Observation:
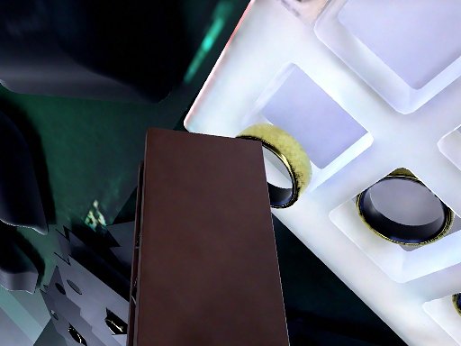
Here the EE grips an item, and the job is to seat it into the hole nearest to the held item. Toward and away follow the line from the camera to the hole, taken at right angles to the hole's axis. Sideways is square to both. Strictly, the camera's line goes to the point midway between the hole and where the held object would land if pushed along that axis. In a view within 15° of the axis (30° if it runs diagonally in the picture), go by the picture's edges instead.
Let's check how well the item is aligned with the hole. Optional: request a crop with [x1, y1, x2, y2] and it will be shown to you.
[181, 0, 461, 280]
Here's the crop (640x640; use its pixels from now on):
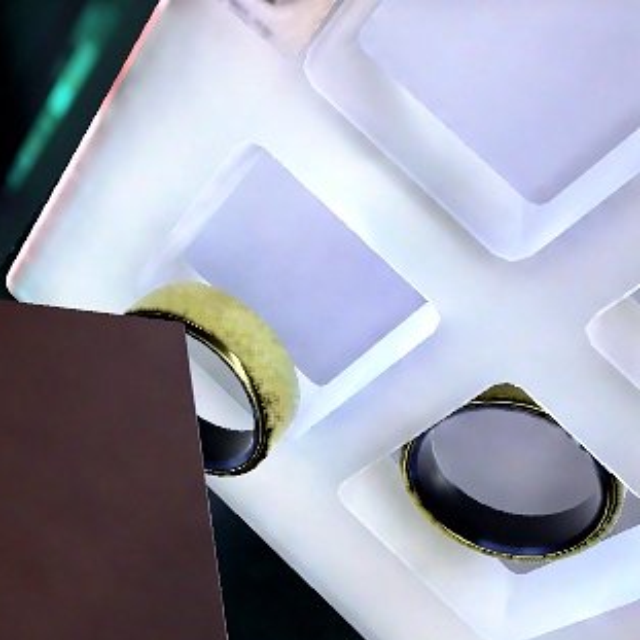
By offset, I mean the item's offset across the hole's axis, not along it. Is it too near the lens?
No
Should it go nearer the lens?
Yes
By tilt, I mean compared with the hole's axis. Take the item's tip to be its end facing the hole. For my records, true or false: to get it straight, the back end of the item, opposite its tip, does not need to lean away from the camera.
True
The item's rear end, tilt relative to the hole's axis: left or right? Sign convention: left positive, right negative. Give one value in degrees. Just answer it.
+1
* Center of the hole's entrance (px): (268, 305)
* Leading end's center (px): (214, 364)
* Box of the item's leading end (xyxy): [135, 277, 303, 442]
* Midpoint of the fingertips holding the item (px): (37, 362)
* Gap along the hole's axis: 3.3 mm
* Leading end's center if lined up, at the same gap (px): (256, 317)
